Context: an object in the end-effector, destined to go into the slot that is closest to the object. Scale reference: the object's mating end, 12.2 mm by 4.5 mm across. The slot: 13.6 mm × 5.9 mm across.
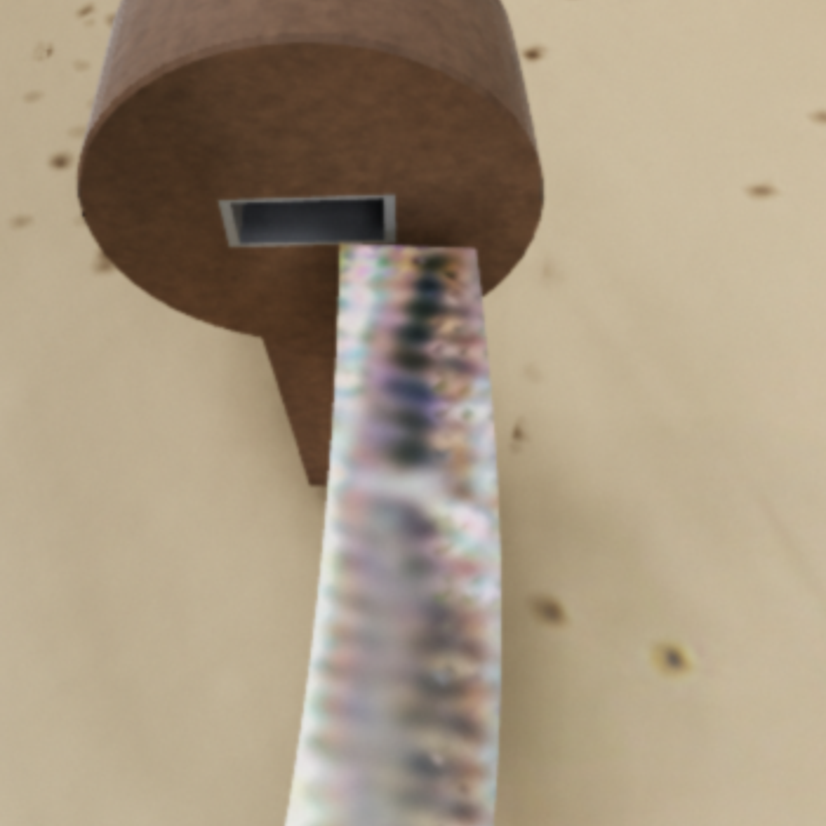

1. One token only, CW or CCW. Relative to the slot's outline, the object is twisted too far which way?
CCW

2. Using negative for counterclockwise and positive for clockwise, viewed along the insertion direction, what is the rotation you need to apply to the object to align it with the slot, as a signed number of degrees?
+2°
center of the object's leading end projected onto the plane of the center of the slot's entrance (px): (407, 234)

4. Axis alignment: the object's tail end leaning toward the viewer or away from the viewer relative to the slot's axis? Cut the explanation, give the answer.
toward

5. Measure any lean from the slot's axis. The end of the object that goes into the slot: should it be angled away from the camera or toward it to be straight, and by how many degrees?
Toward the camera, 5°
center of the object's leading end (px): (408, 256)
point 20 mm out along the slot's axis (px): (295, 426)
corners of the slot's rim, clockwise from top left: (229, 203), (383, 198), (385, 240), (239, 243)
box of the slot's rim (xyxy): [229, 198, 385, 243]
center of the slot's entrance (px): (309, 222)

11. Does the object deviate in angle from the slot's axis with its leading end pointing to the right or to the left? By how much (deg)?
0 deg
